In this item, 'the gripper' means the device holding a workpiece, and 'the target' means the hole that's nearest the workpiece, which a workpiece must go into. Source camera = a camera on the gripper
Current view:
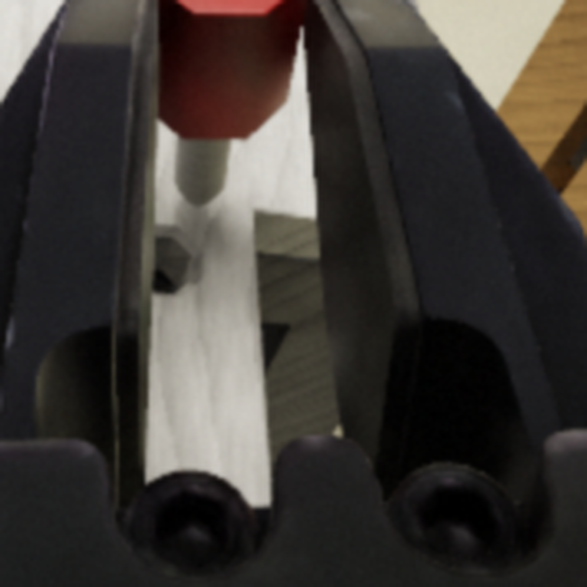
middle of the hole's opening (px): (162, 259)
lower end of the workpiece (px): (197, 195)
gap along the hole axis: 3.2 mm
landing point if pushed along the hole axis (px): (191, 211)
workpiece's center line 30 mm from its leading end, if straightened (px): (265, 24)
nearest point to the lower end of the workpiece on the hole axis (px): (168, 244)
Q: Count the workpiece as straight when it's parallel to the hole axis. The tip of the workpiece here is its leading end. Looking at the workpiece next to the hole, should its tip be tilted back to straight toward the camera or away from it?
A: Its tip should be tilted back toward the camera.
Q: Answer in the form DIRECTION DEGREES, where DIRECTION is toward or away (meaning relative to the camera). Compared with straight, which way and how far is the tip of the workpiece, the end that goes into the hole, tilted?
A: away 7
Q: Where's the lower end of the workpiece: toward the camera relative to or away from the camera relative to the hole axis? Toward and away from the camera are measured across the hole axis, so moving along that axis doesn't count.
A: away
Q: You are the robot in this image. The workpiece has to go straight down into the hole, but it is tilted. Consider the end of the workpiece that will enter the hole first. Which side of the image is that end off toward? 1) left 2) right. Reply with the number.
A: 2
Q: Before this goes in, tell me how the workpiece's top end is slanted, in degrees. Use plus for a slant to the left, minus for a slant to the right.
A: +8°
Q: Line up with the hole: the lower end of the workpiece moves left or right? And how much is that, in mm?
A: left, 1.1 mm
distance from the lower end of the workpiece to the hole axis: 7.6 mm
